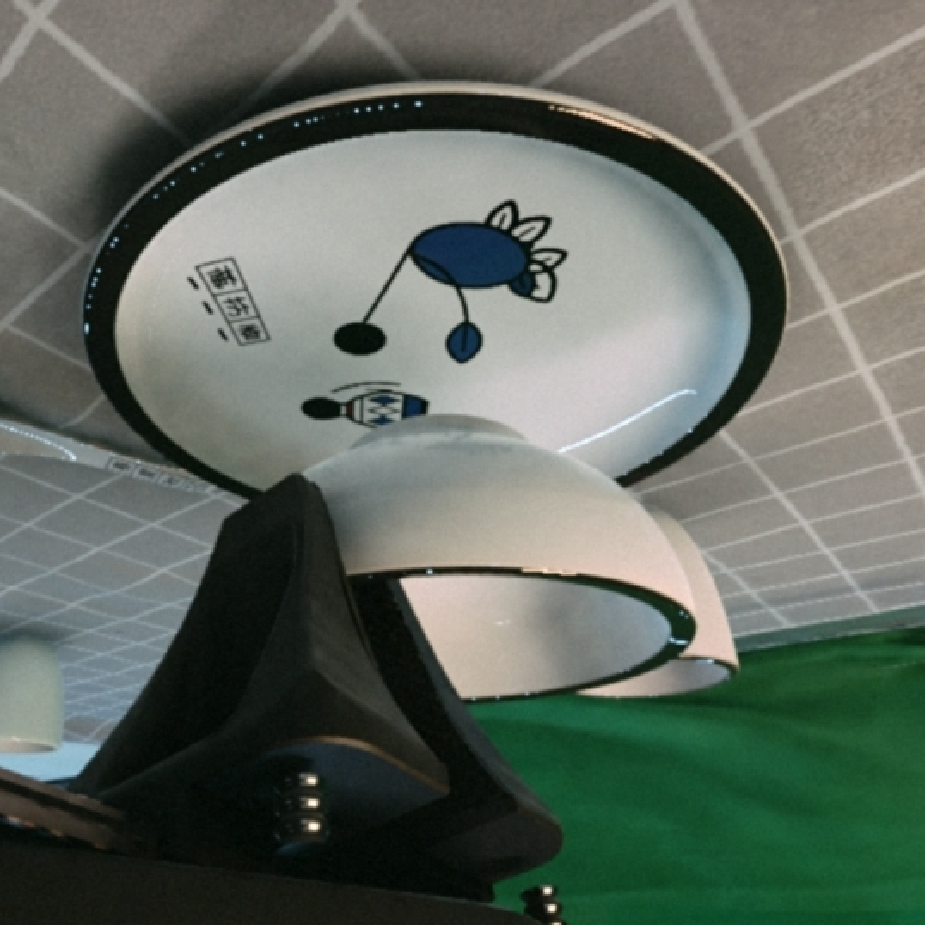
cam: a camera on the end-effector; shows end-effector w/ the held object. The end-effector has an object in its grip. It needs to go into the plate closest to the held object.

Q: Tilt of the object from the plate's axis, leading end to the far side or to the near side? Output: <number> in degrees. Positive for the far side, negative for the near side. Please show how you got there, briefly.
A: Leading end at (438, 464)
50 mm back along its center line: (446, 646)
If it were straight, that would be at (441, 646)
The difference has a component of 0.7 px to the near side
At about 1.12 px/mm, that's 0.7 / 1.12 = 0.6 mm
Its rear end leans asin(0.6 / 50) = 1° that way, so its leading end points to the far side
Answer: +1
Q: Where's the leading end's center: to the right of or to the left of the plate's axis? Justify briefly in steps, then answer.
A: Leading end at (438, 464), plate at (422, 396)
Gap along the axis ≈ 27.5 mm
Pushed straight in, it lands at (436, 378)
Its miss has a component of 14.6 px right
Scale that way ≈ 3.51 px/mm
Offset = 14.6 / 3.51 = 4.2 mm
Answer: right
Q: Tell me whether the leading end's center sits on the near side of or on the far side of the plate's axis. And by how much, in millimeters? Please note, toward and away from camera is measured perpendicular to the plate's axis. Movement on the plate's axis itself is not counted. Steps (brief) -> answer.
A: Leading end at (438, 464), plate at (422, 396)
Gap along the axis ≈ 27.5 mm
Pushed straight in, it lands at (436, 378)
Its miss has a component of 17.5 px to the near side
Scale that way ≈ 2.02 px/mm
Offset = 17.5 / 2.02 = 8.7 mm
Answer: near side, 8.7 mm
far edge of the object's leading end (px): (438, 507)
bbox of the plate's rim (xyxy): [102, 124, 761, 523]
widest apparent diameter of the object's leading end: 192 px
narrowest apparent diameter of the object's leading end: 95 px
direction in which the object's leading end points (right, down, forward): [-0.01, -0.92, 0.40]
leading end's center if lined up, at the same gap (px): (423, 480)
